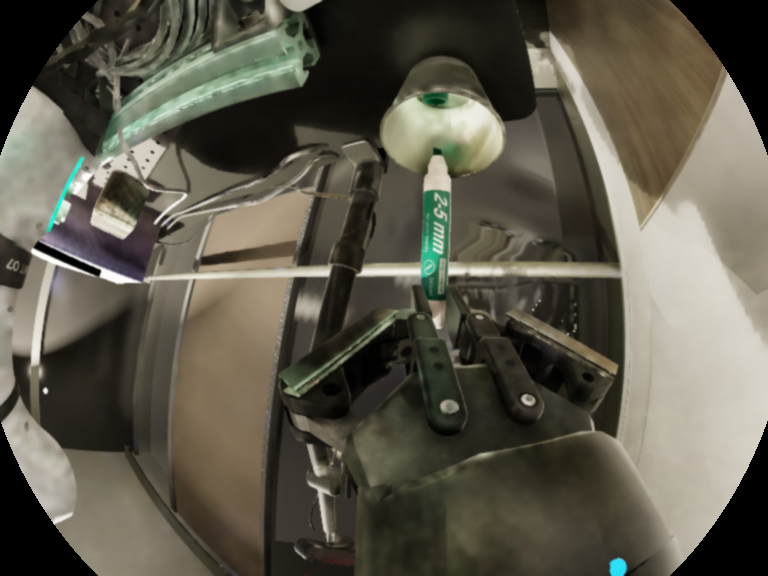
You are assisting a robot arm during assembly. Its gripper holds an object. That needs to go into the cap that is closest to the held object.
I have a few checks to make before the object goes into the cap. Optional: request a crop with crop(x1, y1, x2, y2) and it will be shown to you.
crop(370, 80, 490, 200)
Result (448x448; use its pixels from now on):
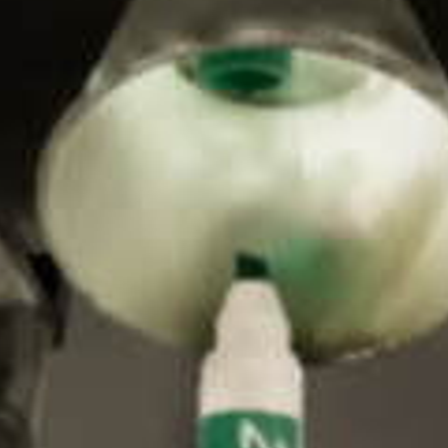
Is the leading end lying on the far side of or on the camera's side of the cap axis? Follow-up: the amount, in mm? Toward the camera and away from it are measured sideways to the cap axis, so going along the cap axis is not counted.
Far side, 7 mm
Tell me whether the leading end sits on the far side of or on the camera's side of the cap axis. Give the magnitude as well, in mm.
Far side, 7 mm
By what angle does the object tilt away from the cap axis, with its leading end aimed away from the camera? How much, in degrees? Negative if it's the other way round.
+13
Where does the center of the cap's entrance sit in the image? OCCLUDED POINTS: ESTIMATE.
(245, 80)
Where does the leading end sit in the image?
(248, 253)
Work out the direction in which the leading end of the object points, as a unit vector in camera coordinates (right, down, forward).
[0.04, -0.99, -0.10]
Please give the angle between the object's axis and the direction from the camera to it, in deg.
67°
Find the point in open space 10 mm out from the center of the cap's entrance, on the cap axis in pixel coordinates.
(246, 134)
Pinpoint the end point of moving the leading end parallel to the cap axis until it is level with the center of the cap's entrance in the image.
(246, 93)
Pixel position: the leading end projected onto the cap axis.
(248, 245)
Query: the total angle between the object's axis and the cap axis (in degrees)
13°
